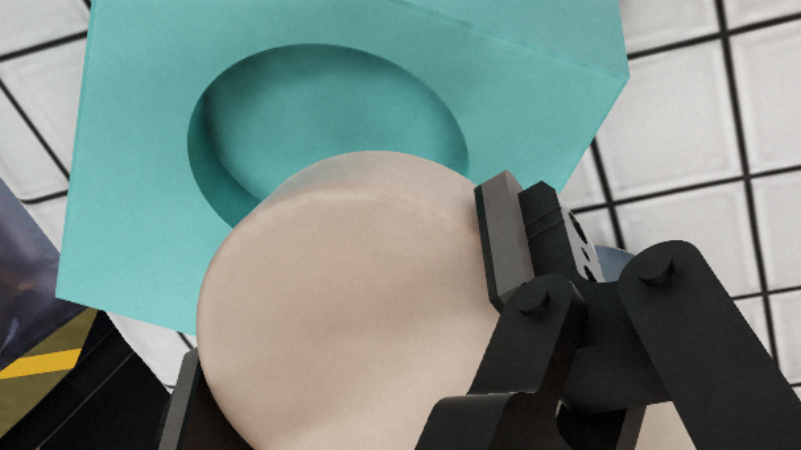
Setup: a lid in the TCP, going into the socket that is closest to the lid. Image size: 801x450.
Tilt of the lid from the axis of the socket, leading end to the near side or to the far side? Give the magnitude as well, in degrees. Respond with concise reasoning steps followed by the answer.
If it were straight, the lid would be seen about 47° from end-on
It's seen about 25° from end-on
Its back end leans 47 - 25 = 22° to the near side, so its leading end points to the far side
So: far side, 22°
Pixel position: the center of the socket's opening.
(327, 166)
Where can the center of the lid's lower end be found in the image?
(383, 298)
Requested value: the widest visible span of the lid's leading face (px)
306 px
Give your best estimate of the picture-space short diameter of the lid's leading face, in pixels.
276 px
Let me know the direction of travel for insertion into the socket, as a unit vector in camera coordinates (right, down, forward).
[0.10, -0.68, 0.73]
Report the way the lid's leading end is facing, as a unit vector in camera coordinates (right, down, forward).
[0.19, -0.32, 0.93]
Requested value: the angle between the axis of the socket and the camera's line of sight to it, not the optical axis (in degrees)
40°
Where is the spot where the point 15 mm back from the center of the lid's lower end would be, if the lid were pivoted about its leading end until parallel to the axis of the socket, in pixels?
(375, 354)
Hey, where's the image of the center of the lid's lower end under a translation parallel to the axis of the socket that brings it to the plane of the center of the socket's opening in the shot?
(399, 179)
